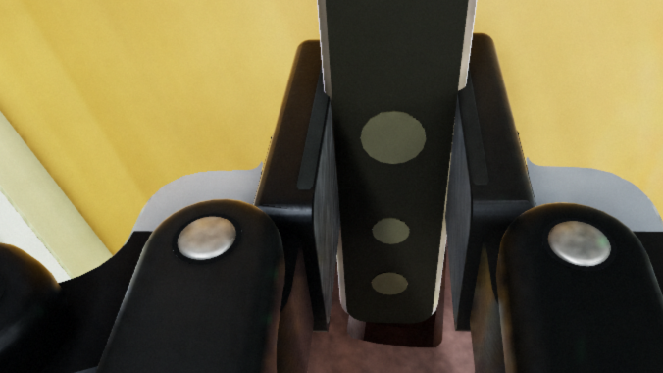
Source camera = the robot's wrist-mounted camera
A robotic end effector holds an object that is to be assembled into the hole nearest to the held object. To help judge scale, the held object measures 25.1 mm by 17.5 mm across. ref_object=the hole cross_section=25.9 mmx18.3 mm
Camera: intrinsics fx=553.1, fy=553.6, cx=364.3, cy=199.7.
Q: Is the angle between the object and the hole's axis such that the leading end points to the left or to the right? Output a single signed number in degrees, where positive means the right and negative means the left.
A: 0
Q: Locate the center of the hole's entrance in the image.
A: (399, 287)
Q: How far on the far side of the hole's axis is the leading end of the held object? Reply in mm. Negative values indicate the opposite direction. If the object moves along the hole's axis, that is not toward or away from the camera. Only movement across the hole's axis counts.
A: 0
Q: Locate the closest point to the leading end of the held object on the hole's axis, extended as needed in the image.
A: (400, 275)
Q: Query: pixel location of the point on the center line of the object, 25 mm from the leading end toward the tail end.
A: (391, 178)
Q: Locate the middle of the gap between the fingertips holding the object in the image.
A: (393, 91)
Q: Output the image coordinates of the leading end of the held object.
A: (389, 273)
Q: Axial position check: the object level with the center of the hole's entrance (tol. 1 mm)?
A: no
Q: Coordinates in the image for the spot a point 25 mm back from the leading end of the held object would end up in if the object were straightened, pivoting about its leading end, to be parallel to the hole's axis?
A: (392, 184)
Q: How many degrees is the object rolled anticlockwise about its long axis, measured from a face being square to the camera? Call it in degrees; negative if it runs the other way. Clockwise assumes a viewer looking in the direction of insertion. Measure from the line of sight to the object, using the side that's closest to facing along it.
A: 0
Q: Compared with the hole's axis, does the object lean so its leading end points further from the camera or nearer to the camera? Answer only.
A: nearer
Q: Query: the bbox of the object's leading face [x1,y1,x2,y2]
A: [348, 227, 428, 327]
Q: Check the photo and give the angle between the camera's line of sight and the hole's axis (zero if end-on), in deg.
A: 34°
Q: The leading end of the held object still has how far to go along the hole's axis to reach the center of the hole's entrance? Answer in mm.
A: 4 mm
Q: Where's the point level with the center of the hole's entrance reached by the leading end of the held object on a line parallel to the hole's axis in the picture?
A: (389, 285)
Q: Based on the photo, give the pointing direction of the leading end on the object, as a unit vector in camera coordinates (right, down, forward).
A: [0.02, 0.72, 0.69]
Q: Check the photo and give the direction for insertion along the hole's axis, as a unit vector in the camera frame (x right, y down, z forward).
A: [0.01, 0.68, 0.73]
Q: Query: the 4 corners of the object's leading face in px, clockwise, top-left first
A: (356, 227), (424, 228), (428, 327), (348, 324)
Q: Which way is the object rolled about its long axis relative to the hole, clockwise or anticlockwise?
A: anticlockwise
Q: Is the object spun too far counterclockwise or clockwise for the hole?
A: Counterclockwise
